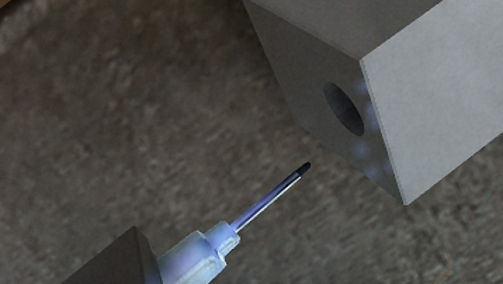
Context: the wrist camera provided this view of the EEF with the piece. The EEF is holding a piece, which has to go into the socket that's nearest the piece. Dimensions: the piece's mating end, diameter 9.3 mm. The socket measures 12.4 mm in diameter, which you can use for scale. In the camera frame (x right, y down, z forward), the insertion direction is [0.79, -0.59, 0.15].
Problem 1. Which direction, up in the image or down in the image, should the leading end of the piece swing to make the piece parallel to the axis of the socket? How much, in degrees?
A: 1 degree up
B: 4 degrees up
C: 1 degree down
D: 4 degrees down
D

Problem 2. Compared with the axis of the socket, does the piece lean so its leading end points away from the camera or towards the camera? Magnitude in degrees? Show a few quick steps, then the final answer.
If it were straight, the piece would be seen about 77° from end-on
It's seen about 80° from end-on
Its rear end leans 80 - 77 = 3° away from the camera, so its leading end points towards the camera
Answer: 3 degrees towards

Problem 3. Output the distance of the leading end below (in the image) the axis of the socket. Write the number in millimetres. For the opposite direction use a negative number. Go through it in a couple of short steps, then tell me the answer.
Leading end at (310, 163), socket at (343, 108)
Gap along the axis ≈ 11.2 mm
Pushed straight in, it lands at (357, 128)
Its miss has a component of 24.3 px down in the image
Scale that way ≈ 5.29 px/mm
Offset = 24.3 / 5.29 = 4.6 mm
Answer: 4.6
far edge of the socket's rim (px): (335, 115)
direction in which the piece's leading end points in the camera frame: [0.76, -0.65, 0.09]
